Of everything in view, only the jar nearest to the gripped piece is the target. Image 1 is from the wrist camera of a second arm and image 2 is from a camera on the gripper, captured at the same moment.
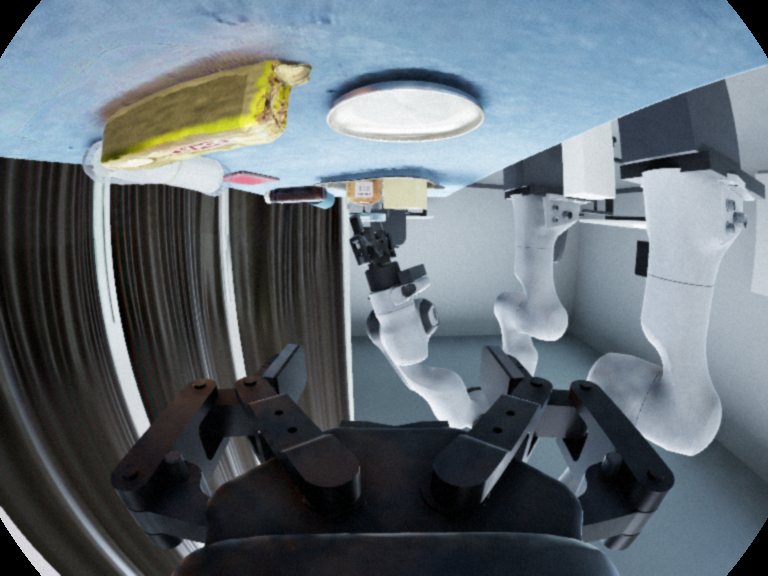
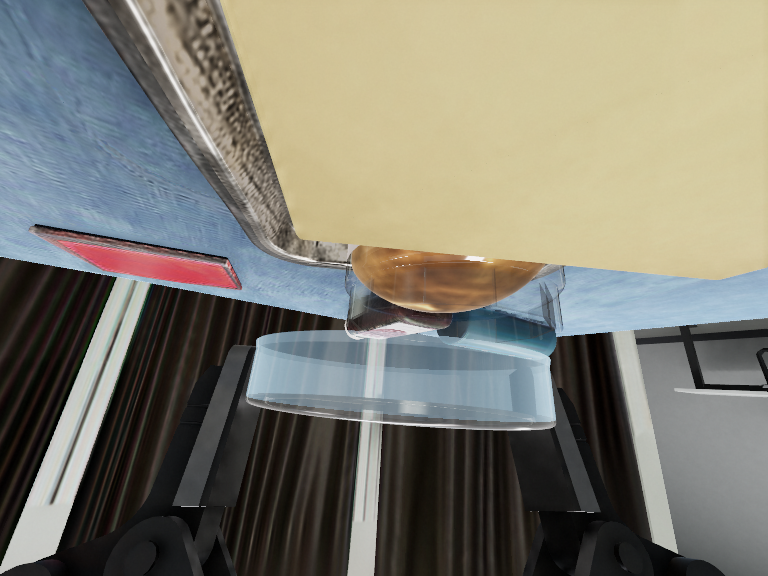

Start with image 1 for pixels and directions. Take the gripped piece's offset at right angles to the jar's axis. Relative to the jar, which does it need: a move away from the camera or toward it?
away

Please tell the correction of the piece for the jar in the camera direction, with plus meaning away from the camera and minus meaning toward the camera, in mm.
+27.4 mm

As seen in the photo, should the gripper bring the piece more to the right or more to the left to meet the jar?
It should bring it more to the left.
